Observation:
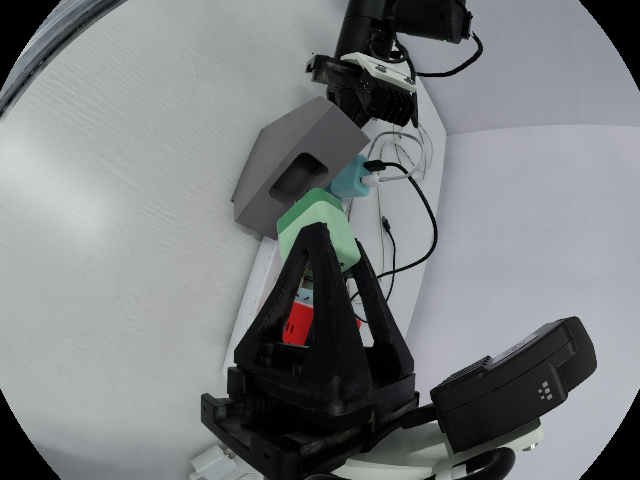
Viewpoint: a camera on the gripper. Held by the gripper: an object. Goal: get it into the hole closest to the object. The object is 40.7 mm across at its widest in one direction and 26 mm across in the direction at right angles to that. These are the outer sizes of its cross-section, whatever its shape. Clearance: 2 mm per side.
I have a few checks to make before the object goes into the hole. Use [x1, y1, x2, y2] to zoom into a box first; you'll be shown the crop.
[240, 130, 360, 250]
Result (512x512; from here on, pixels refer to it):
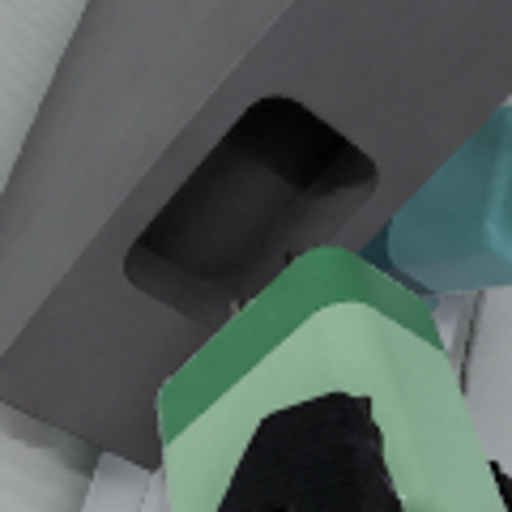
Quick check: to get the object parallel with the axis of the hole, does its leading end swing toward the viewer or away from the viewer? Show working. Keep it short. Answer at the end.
If it were straight, the object would be seen about 35° from end-on
It's seen about 42° from end-on
Its rear end leans 42 - 35 = 7° away from the viewer, so its leading end points toward the viewer
=> Away
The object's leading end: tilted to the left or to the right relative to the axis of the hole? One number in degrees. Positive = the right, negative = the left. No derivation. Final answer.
6
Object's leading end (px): (272, 282)
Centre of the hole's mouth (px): (251, 221)
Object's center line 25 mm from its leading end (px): (300, 394)
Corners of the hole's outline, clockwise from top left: (271, 81), (392, 174), (234, 344), (109, 272)
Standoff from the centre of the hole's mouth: 20.7 mm
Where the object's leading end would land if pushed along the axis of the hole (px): (246, 222)
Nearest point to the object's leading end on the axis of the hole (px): (277, 281)
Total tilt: 9°
